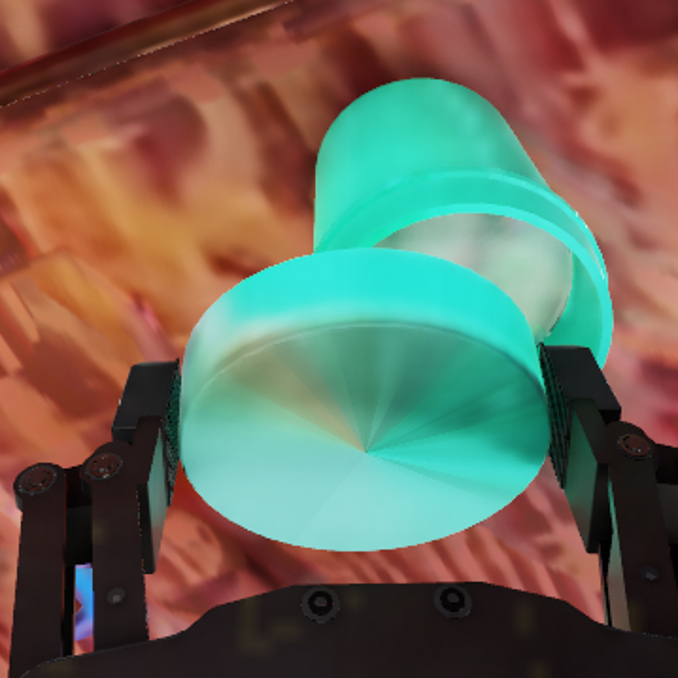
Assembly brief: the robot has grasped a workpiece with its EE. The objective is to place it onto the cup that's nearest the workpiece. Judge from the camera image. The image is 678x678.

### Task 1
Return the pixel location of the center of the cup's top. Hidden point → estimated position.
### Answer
[463, 336]

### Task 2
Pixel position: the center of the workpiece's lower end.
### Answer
[359, 375]

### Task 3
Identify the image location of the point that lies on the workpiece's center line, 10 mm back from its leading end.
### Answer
[363, 423]

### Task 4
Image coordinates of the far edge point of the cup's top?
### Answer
[483, 455]

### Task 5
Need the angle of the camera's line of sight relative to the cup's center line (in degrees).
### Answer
38

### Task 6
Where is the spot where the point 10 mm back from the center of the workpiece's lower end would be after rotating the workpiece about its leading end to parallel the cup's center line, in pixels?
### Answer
[363, 414]

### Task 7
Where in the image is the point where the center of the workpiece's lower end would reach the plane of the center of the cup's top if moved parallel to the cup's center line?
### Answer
[356, 343]

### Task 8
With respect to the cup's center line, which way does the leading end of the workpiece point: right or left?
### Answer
right

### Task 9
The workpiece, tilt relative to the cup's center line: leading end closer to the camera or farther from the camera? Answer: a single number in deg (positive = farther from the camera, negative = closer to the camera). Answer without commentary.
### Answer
-13

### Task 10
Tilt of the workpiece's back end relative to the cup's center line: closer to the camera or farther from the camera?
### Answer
farther
